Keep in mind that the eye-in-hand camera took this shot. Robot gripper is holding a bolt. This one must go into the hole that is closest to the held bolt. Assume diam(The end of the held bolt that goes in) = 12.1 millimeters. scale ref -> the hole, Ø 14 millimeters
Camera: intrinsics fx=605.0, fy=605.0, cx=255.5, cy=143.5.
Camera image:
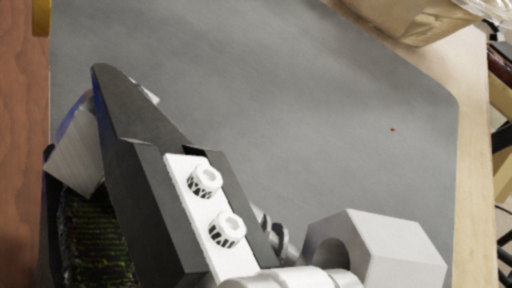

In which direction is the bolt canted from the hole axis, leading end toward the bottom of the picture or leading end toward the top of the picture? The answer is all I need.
Down
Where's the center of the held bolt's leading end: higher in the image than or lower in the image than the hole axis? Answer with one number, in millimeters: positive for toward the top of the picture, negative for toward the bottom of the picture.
-0.9
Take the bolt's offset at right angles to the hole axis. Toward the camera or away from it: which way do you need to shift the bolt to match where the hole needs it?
Toward
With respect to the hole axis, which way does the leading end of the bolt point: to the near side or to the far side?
Near side
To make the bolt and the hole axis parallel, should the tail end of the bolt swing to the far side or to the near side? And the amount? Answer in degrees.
Near side, 17°
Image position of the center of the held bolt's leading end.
(301, 268)
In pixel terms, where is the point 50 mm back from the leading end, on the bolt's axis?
(124, 147)
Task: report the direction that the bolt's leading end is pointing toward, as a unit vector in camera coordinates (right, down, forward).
[0.81, 0.57, 0.13]
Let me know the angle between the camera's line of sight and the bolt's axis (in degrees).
72°
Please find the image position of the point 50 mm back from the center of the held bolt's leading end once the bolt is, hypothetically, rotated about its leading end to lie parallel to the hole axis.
(95, 242)
